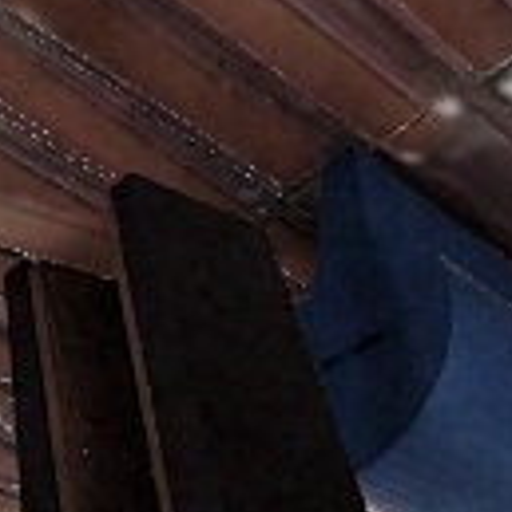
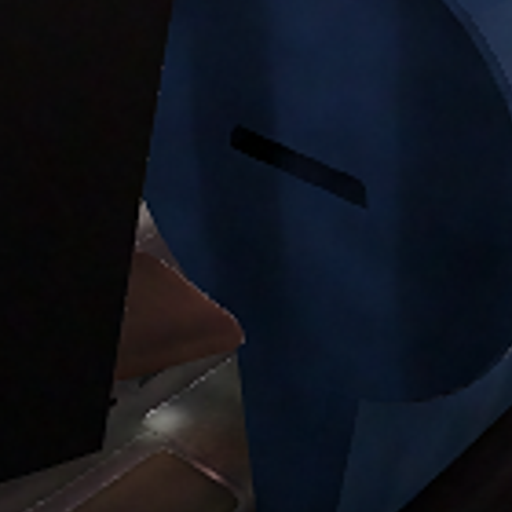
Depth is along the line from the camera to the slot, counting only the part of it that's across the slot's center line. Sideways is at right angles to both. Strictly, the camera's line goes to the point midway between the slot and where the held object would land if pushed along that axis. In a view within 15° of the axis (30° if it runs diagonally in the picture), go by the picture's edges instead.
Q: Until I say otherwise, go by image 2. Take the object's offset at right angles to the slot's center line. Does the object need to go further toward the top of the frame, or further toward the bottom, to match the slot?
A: Further toward the top
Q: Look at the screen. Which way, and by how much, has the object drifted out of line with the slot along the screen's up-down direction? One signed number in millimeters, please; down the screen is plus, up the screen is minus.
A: +4 mm
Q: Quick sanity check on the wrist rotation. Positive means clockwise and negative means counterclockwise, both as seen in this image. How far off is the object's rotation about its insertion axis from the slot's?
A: 5°
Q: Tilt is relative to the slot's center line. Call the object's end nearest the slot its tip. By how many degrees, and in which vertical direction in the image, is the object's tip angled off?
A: 15° down
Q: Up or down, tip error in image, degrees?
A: Down 15°
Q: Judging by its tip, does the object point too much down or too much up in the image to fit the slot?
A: down
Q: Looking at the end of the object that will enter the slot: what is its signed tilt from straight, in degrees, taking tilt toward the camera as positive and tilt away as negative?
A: -10°
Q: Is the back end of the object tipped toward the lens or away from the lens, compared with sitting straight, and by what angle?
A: Toward the lens, 10°
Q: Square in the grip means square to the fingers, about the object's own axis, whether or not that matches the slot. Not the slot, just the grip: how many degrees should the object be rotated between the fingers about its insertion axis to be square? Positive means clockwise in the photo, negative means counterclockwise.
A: -9°
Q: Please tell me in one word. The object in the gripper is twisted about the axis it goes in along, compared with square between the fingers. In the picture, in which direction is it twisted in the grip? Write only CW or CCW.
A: CW
